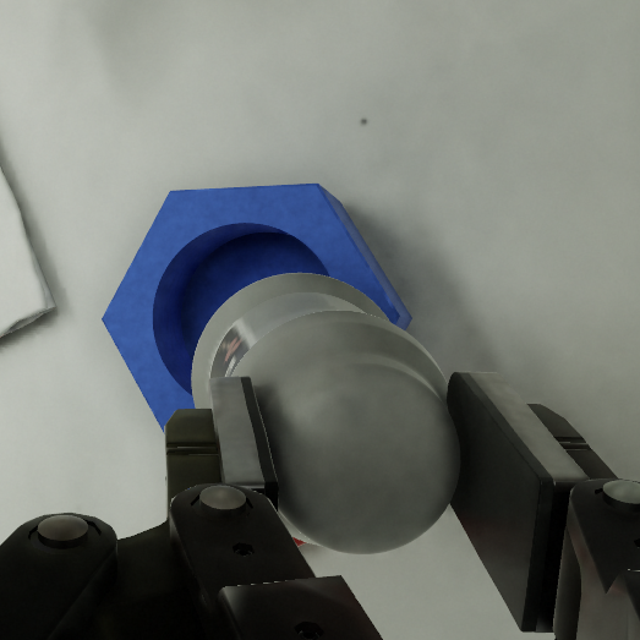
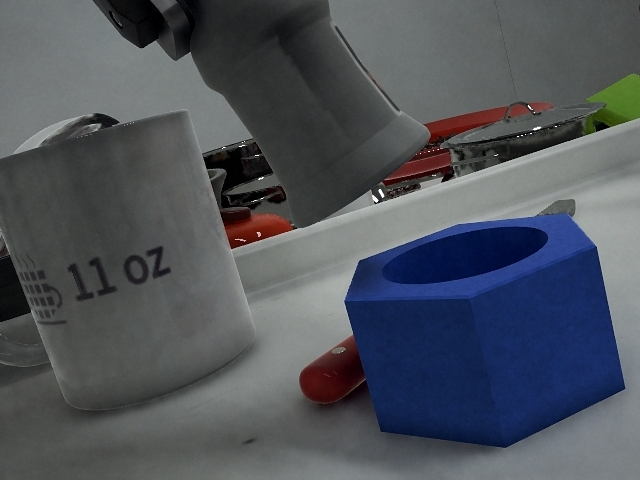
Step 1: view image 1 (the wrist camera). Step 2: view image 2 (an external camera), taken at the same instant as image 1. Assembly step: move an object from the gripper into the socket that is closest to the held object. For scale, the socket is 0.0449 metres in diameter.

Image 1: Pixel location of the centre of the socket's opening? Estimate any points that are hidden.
[243, 317]
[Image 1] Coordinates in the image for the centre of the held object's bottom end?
[297, 378]
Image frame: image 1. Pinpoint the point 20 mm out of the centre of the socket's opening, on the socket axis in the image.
[222, 316]
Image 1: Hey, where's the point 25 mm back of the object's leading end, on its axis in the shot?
[316, 402]
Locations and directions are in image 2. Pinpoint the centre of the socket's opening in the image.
[462, 253]
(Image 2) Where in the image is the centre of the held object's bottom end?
[363, 182]
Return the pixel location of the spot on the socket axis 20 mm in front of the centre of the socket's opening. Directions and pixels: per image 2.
[445, 182]
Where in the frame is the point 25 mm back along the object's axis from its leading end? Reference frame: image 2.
[310, 105]
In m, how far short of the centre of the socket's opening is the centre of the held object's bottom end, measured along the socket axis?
0.0249 m
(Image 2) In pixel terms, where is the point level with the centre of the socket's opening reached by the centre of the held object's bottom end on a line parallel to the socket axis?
[386, 267]
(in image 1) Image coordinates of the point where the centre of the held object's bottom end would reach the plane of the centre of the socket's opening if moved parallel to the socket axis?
[316, 373]
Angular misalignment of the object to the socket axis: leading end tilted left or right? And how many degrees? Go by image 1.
Left, 18°
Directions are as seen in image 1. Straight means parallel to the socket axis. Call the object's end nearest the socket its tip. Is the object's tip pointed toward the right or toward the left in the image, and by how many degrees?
Toward the left, 18°
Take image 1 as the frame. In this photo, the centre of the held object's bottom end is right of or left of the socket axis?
Right
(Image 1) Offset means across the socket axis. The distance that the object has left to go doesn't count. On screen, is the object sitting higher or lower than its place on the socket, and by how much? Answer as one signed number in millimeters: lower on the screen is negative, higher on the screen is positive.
-13.0 mm
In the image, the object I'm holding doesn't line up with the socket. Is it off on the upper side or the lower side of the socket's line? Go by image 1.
lower
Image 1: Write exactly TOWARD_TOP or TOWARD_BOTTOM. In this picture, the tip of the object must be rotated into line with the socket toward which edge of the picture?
TOWARD_BOTTOM
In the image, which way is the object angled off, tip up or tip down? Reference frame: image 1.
Tip up
